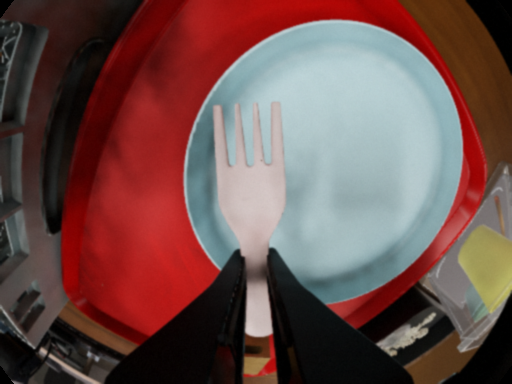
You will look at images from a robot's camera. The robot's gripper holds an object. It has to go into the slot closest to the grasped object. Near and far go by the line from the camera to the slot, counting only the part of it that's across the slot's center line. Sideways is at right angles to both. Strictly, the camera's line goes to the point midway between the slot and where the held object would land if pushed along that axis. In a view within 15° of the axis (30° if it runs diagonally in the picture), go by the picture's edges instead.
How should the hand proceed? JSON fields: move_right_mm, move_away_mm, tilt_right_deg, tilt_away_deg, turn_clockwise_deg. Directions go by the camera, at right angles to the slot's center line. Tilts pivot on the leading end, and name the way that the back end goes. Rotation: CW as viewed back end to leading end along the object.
{"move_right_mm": -3.3, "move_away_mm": -5.3, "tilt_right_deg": 11, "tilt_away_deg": 11, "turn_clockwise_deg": 0}

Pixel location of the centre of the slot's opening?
(248, 349)

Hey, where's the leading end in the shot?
(260, 335)

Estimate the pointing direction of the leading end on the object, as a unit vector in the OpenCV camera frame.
[0.04, 0.87, 0.49]

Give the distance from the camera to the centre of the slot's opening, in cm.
19.6 cm

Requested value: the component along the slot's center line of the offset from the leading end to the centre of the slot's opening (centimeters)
2.31 cm

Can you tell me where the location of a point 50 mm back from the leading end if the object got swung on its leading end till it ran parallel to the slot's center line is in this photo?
(278, 299)

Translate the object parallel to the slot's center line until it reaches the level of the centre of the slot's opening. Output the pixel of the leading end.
(254, 346)

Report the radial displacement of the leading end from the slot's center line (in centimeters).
0.62 cm
